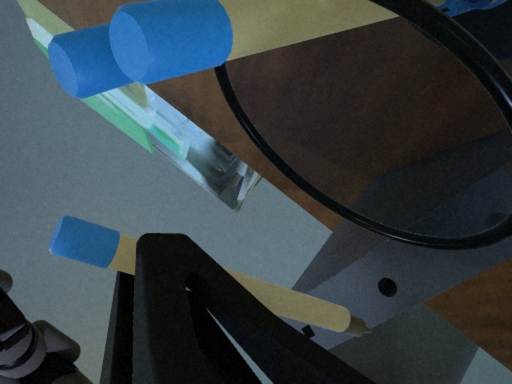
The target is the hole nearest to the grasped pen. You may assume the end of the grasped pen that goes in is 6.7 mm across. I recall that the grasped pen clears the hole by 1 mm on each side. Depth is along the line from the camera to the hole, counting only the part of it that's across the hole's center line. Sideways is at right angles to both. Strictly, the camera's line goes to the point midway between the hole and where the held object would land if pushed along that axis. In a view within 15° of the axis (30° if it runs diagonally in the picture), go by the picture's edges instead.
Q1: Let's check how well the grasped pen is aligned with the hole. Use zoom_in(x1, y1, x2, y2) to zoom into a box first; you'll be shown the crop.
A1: zoom_in(290, 204, 470, 384)
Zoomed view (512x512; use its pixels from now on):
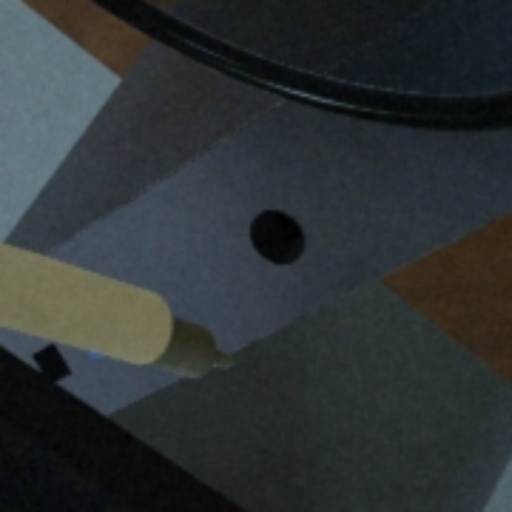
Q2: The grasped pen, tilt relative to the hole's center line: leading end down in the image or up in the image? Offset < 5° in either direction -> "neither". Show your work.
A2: Leading end at [229, 362]
30 mm back along its center line: [69, 314]
If it were straight, that would be at [123, 473]
The difference has a component of 152.5 px up in the image
At about 9.19 px/mm, that's 152.5 / 9.19 = 16.6 mm
Its rear end leans asin(16.6 / 30) = 34° that way, so its leading end points down in the image
Answer: down
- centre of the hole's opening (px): [276, 237]
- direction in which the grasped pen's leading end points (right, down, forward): [0.78, 0.36, 0.50]
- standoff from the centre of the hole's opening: 28.1 mm
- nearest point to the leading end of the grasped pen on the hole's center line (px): [199, 307]
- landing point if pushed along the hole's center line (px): [303, 284]
